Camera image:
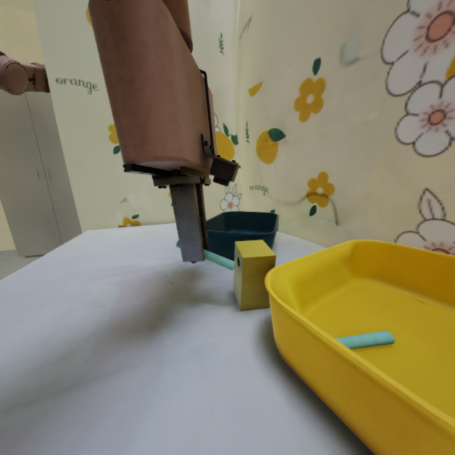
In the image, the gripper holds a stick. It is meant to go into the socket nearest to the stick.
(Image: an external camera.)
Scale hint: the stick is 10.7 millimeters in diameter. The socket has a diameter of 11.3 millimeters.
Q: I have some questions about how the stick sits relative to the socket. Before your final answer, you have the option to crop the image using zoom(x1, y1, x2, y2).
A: zoom(170, 210, 270, 310)
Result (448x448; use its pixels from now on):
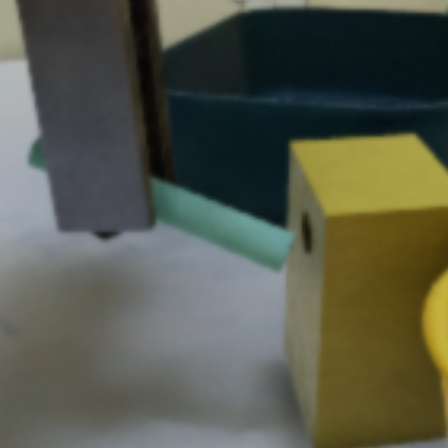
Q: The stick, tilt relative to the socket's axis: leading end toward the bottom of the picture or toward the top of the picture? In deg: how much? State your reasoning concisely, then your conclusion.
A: Leading end at (287, 253)
50 mm back along its center line: (113, 181)
If it were straight, that would be at (91, 269)
The difference has a component of 88.0 px toward the top of the picture
At about 3.92 px/mm, that's 88.0 / 3.92 = 22.4 mm
Its tail end leans asin(22.4 / 50) = 27° that way, so its leading end points toward the bottom of the picture
Final answer: Down, 27°
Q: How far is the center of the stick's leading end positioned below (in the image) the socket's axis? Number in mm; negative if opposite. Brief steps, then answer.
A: Leading end at (287, 253), socket at (306, 233)
Gap along the axis ≈ 5.8 mm
Pushed straight in, it lands at (309, 251)
Its miss has a component of 18.7 px toward the bottom of the picture
Scale that way ≈ 3.89 px/mm
Offset = 18.7 / 3.89 = 4.8 mm
Final answer: 4.8
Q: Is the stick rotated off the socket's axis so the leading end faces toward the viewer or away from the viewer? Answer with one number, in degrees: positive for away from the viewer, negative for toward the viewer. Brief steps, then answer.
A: If it were straight, the stick would be seen about 79° from end-on
It's seen about 89° from end-on
Its tail end leans 89 - 79 = 10° away from the viewer, so its leading end points toward the viewer
Final answer: -10
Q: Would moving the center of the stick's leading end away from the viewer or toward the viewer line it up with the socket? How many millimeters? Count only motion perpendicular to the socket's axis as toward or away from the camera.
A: Hard to tell from this view: probably between 6.0 mm toward and 11.0 mm away. I'd look again from closer, or from another side.
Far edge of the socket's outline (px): (302, 233)
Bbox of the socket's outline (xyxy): [301, 211, 311, 254]
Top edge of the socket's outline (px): (304, 211)
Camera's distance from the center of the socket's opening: 21.3 cm
